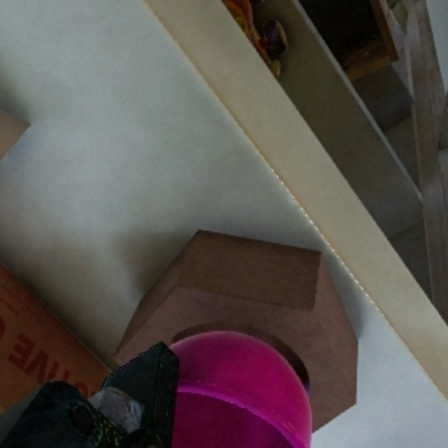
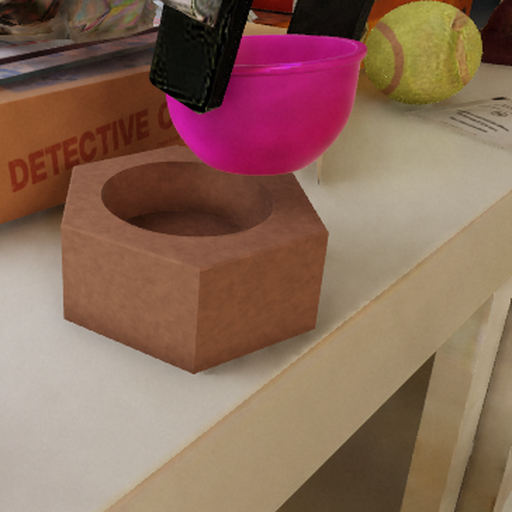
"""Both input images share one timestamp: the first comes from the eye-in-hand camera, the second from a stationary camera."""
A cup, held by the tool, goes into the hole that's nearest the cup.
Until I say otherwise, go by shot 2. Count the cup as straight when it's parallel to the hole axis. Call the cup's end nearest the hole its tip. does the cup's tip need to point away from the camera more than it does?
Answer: yes

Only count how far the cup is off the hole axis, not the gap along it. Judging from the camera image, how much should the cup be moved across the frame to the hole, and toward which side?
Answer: 21 mm toward the left

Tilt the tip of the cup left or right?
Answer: Left

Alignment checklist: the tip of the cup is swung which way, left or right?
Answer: right
